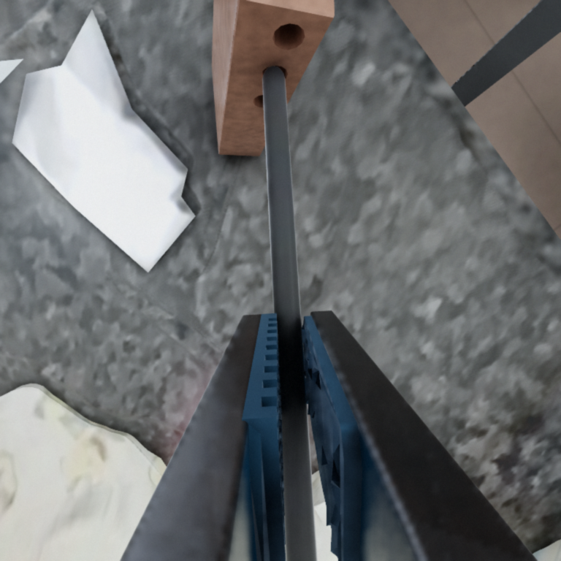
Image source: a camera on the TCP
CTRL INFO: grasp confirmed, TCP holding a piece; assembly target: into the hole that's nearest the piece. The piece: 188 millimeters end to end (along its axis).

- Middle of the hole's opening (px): (274, 74)
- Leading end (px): (273, 74)
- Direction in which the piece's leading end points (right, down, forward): [-0.05, -0.98, 0.18]
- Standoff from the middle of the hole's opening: 2 mm
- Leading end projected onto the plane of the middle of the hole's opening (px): (273, 69)
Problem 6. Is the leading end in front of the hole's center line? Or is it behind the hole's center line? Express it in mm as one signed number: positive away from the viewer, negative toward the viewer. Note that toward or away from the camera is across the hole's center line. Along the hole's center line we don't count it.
-3
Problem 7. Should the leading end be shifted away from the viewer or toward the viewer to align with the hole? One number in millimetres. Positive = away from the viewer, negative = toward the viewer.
3
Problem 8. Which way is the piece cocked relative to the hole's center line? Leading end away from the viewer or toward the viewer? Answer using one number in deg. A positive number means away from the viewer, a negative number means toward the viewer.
16
